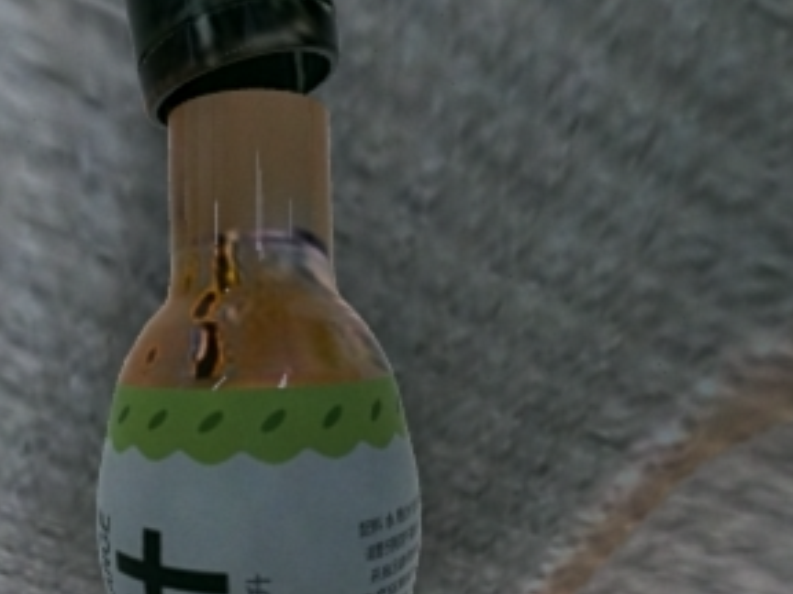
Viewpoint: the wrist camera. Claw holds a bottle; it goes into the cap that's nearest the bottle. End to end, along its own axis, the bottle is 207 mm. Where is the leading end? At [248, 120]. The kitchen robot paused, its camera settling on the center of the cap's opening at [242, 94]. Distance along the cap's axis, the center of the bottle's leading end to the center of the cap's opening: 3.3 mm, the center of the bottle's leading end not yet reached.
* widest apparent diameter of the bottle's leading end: 162 px
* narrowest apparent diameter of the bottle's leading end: 55 px
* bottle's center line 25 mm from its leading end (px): [252, 297]
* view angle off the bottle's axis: 75.5 deg
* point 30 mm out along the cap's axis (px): [276, 304]
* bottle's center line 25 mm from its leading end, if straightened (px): [276, 293]
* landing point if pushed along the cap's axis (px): [243, 93]
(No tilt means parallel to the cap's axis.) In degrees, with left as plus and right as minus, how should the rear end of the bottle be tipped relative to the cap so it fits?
-10.0°
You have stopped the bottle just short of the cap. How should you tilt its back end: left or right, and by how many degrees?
Right, 10.0°
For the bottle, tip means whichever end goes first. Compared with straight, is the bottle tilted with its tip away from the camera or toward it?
It's tilted with its tip away from the camera.
